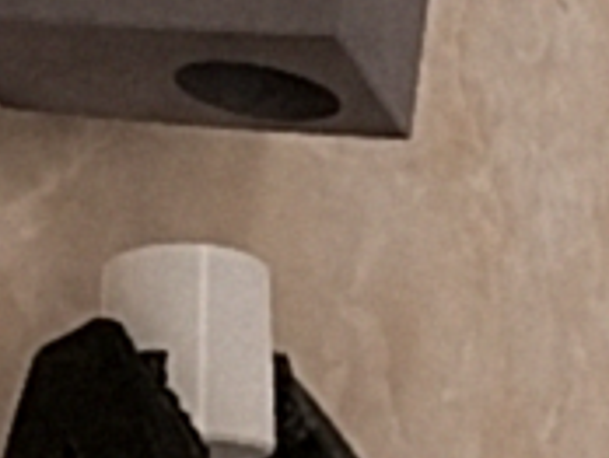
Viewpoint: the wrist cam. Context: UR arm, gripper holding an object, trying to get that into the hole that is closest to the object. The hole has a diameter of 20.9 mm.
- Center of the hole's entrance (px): (256, 93)
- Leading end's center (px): (186, 275)
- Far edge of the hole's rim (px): (251, 117)
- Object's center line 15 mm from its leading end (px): (187, 396)
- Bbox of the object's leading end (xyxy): [103, 244, 268, 302]
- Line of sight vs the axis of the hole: 72 degrees
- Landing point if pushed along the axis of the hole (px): (222, 90)
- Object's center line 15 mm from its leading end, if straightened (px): (162, 398)
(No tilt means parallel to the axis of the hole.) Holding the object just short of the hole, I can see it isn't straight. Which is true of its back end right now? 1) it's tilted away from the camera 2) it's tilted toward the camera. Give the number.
2
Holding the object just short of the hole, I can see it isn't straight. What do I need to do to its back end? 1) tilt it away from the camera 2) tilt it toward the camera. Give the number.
1
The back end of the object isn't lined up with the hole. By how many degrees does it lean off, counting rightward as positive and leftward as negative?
+10°
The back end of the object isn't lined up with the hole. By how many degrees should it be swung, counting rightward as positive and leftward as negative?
-10°
